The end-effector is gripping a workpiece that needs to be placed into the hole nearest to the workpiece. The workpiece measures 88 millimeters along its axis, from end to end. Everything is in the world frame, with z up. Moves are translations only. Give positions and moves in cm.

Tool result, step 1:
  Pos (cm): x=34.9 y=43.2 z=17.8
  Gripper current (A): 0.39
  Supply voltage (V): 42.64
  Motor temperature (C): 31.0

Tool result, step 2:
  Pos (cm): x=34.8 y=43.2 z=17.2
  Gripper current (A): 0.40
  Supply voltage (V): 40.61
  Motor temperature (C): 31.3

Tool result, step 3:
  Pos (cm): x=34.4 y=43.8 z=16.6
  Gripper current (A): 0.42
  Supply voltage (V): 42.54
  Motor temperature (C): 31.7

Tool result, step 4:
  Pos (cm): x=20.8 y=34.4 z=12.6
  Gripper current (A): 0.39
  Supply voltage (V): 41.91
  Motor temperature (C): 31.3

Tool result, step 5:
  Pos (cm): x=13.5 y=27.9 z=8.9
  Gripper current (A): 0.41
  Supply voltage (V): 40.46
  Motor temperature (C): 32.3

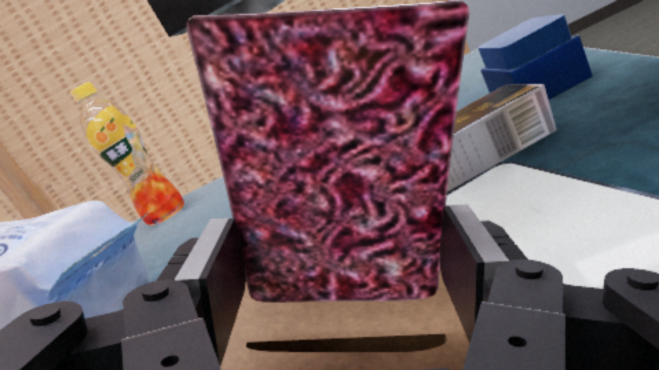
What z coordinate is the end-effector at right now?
8.9
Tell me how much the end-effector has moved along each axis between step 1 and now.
x=-21.4 y=-15.3 z=-8.9
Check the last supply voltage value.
40.46 V
